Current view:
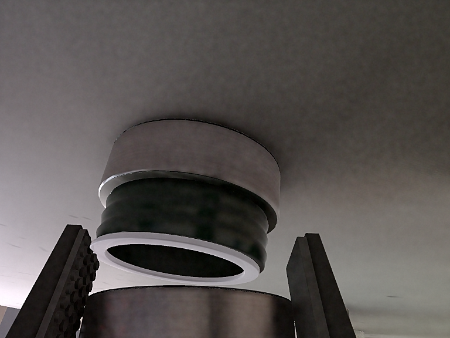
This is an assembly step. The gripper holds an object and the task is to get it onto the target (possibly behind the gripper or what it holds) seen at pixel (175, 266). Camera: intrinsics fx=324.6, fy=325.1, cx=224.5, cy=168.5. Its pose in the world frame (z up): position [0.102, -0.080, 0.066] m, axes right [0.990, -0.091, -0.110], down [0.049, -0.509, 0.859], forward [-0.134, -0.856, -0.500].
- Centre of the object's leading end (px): (192, 303)
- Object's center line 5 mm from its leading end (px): (191, 319)
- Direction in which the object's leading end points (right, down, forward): [0.01, -0.86, 0.50]
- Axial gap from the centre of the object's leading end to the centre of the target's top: 10.9 mm
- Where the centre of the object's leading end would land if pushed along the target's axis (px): (196, 271)

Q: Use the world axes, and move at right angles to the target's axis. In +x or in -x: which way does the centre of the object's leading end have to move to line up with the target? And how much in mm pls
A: -x, 6.8 mm

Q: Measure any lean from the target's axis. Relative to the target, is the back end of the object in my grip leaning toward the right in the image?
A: Yes

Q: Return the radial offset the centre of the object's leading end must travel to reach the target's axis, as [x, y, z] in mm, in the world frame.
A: [-6.8, 5.0, 0.0]

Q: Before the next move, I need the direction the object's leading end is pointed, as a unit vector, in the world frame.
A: [-0.10, 0.01, -0.99]

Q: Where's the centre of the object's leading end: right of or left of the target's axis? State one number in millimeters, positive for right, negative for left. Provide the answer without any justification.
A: 7.8

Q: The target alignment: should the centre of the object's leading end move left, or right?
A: Left
